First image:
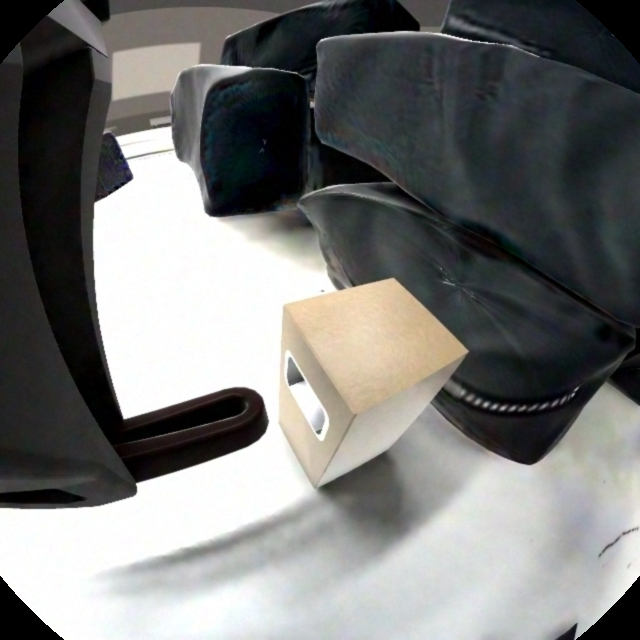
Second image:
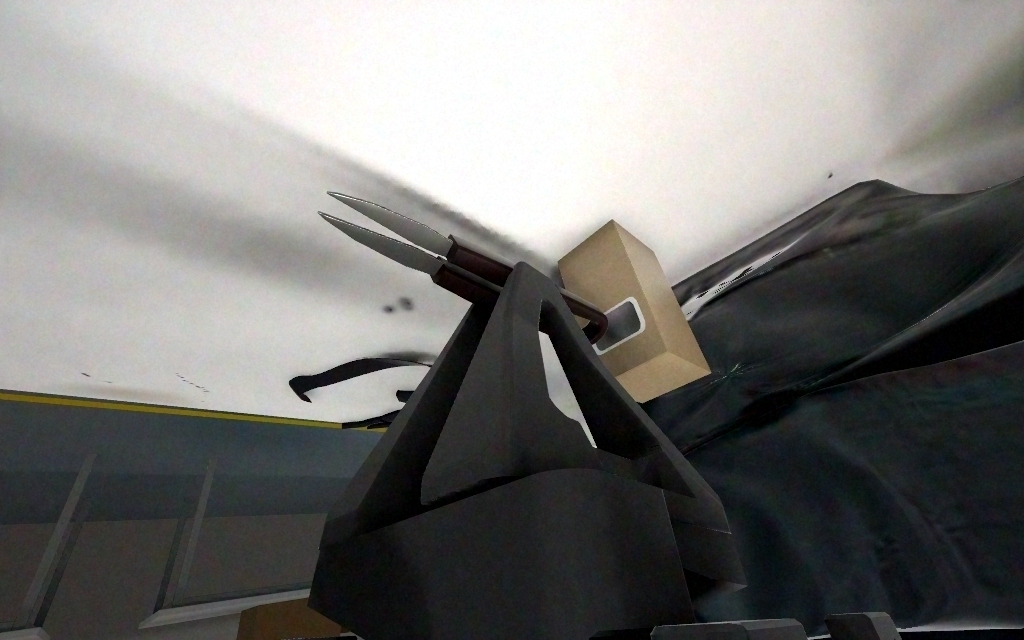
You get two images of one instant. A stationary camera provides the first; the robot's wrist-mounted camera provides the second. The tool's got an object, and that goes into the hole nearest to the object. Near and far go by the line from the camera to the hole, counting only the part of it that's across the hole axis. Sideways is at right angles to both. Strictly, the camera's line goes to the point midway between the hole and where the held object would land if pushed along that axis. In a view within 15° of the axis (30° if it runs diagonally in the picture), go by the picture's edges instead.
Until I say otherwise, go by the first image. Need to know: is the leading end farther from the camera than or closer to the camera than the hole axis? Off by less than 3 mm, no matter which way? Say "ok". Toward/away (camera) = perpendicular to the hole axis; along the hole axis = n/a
closer
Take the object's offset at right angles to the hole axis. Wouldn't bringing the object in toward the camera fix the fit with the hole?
No
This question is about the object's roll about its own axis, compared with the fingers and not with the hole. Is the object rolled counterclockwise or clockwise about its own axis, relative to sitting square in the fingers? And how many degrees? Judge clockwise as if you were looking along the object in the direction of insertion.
counterclockwise, 24°
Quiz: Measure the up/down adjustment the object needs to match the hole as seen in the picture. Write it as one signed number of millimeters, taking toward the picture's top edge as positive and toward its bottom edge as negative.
-1.3 mm
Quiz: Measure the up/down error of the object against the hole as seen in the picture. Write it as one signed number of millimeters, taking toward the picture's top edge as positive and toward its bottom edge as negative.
+1.3 mm
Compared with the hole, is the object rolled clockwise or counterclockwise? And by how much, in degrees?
counterclockwise, 23°
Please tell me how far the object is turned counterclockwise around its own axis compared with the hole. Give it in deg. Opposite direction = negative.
23
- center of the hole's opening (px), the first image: [303, 396]
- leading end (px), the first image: [265, 405]
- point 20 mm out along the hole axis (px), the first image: [237, 420]
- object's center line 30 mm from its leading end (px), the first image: [154, 443]
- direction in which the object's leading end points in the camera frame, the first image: [0.87, -0.27, 0.42]
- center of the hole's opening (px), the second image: [614, 326]
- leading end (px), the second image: [598, 331]
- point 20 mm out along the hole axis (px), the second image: [585, 312]
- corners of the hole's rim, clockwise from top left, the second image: [589, 324], [631, 298], [642, 328], [598, 353]
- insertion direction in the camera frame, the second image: [0.72, 0.28, 0.63]
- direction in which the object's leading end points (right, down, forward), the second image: [0.73, 0.30, 0.62]
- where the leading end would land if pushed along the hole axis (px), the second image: [615, 339]
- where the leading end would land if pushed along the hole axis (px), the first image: [308, 389]
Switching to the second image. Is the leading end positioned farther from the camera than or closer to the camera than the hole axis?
closer
